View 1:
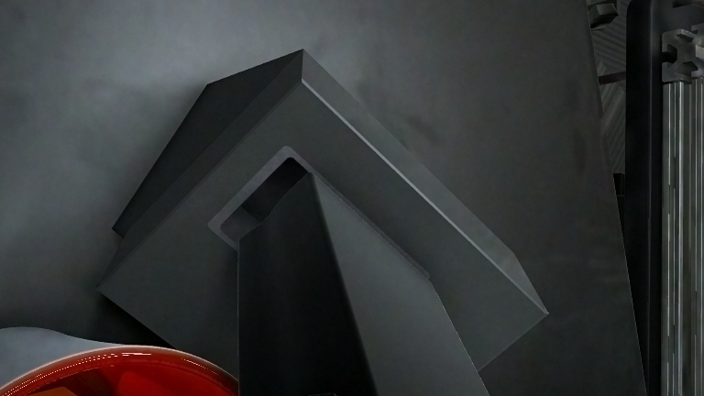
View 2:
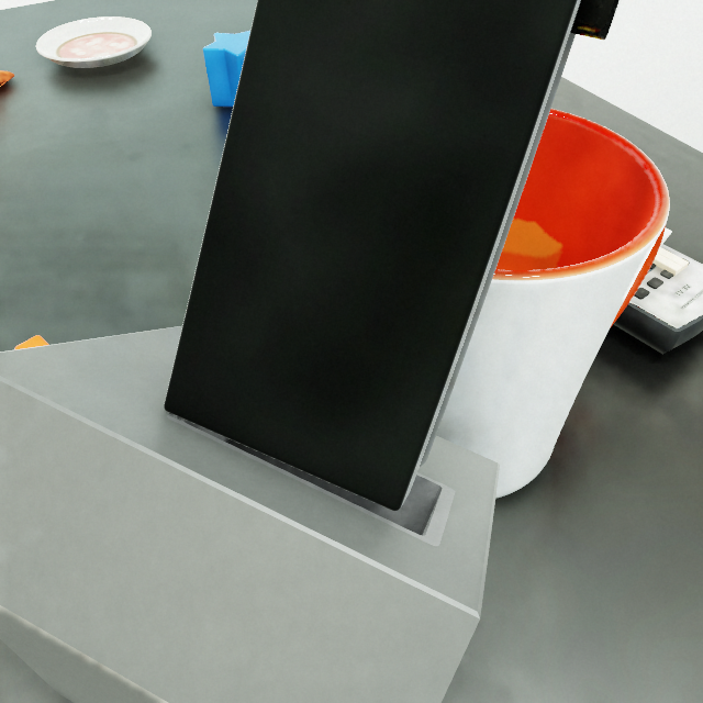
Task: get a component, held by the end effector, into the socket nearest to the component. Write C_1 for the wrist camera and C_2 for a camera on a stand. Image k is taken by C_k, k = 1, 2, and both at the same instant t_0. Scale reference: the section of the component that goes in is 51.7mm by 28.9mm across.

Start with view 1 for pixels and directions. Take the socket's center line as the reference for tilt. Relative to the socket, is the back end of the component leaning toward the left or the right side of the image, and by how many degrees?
Toward the right side, 5 degrees

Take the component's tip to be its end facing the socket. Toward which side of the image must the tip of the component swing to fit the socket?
Right

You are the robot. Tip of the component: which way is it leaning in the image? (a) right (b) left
b

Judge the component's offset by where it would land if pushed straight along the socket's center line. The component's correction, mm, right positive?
-4.5 mm

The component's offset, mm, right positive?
4.5 mm

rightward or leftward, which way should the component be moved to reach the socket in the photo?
leftward

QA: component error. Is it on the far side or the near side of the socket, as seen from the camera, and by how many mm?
Far side, 2.8 mm

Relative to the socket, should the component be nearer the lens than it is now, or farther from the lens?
Nearer

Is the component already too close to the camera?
No
